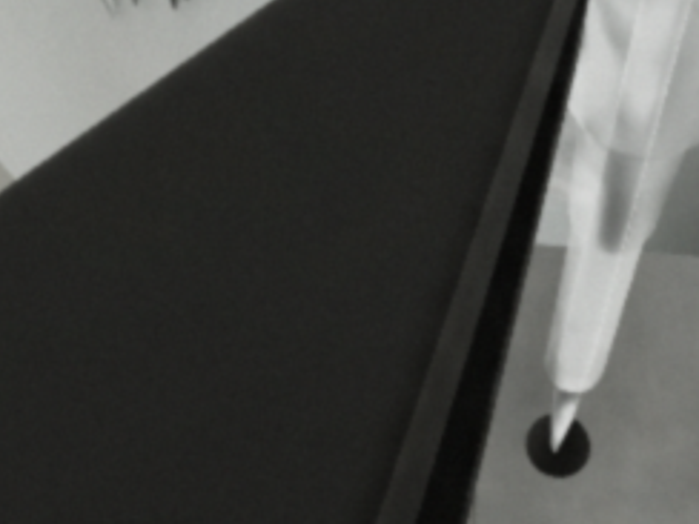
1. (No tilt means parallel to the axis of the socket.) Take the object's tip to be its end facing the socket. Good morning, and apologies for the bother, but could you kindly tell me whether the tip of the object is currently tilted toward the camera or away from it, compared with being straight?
Away
